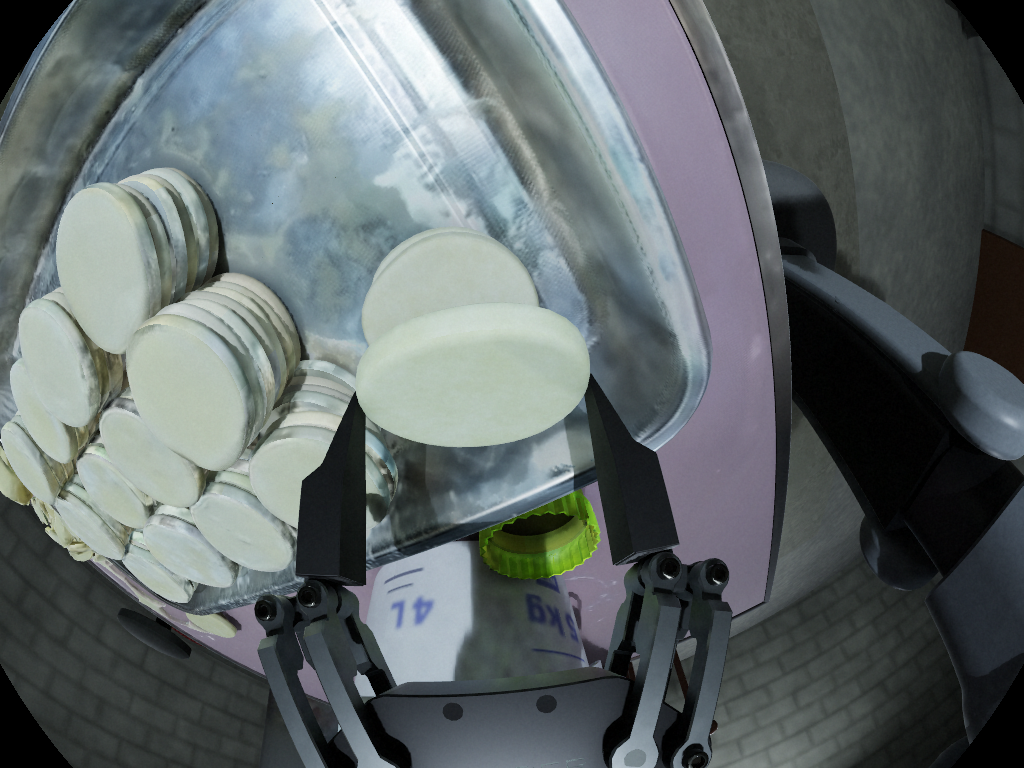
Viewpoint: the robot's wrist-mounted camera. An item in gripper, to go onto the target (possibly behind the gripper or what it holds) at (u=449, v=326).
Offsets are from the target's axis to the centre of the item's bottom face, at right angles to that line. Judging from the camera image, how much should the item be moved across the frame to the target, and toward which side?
10 mm toward the left
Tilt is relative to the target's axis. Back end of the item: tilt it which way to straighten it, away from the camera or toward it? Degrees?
Toward the camera, 28°
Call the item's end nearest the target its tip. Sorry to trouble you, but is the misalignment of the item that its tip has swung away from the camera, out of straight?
No
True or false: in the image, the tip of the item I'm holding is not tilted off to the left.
False
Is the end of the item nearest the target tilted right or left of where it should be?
left
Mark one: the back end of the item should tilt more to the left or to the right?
left
